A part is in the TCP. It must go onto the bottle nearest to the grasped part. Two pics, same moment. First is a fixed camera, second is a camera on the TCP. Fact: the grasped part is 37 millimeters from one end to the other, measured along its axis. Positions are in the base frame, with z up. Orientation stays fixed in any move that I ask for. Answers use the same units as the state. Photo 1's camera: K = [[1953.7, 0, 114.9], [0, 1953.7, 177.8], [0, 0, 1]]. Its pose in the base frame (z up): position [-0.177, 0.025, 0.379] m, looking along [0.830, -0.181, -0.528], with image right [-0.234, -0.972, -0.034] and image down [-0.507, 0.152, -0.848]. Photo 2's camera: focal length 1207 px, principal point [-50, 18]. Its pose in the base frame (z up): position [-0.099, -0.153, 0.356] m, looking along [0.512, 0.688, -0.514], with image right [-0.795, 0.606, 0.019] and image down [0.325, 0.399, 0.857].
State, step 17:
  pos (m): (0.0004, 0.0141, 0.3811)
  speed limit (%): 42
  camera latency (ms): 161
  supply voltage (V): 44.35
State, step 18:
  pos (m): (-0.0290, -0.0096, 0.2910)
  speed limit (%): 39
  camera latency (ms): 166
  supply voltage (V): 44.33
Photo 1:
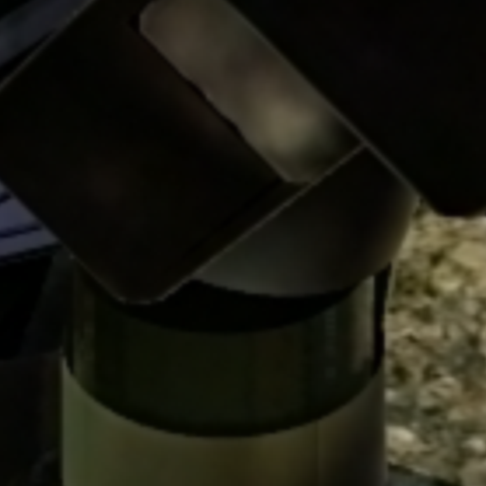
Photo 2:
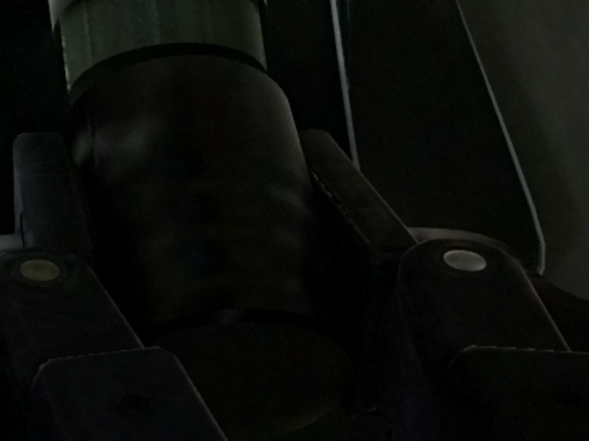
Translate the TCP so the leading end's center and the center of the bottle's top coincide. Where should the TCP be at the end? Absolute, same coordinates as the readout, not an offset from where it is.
(-0.0280, -0.0080, 0.2838)
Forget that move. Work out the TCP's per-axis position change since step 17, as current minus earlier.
(-0.0294, -0.0237, -0.0901)
